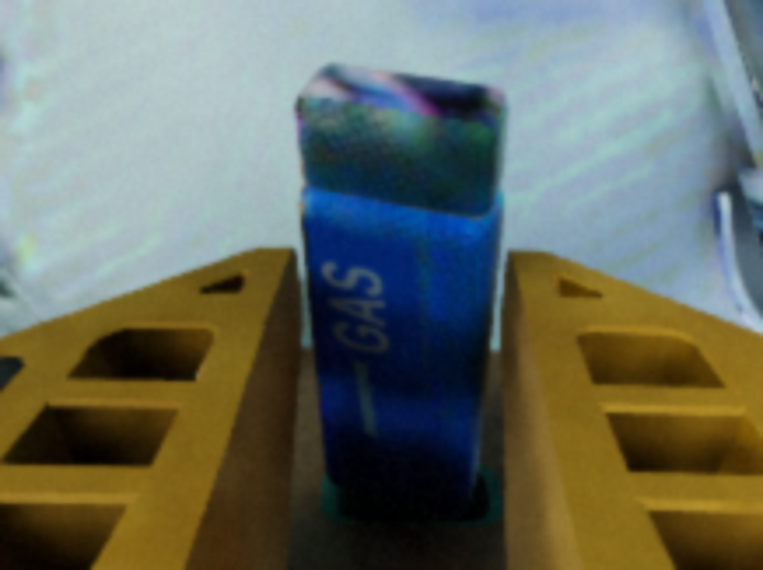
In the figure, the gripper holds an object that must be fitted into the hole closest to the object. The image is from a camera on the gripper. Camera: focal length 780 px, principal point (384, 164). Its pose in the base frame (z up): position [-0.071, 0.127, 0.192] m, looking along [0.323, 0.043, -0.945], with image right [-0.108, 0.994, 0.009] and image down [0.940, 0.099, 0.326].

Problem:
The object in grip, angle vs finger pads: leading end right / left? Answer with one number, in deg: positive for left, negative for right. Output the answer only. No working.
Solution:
0
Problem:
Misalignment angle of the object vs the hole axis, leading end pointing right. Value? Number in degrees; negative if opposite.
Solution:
+1
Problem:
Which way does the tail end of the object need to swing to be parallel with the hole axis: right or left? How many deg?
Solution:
1° right
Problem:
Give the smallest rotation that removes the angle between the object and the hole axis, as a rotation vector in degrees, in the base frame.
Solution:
[2, -17, -2]
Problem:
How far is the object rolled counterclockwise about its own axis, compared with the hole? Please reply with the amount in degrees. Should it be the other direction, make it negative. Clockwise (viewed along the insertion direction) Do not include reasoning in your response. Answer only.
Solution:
-18
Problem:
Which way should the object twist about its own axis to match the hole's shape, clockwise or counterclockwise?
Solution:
Counterclockwise
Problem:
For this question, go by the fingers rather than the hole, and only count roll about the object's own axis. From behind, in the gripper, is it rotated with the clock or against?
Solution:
with
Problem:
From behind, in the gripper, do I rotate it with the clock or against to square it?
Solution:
against
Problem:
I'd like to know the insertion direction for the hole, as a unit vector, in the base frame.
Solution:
[1.00, 0.09, 0.00]
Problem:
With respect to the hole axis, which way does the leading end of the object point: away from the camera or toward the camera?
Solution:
Away
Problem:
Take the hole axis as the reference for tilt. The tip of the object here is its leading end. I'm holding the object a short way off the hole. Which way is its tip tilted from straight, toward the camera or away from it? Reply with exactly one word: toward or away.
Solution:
away
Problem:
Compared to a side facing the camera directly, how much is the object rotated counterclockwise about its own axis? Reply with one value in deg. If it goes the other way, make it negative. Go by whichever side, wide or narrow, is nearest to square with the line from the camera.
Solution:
-16
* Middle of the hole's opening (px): (411, 491)
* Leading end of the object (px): (400, 479)
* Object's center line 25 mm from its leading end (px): (401, 369)
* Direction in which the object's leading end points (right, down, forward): [0.01, 0.81, 0.59]
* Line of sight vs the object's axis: 32°
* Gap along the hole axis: 1.9 mm
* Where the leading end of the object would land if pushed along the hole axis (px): (400, 490)
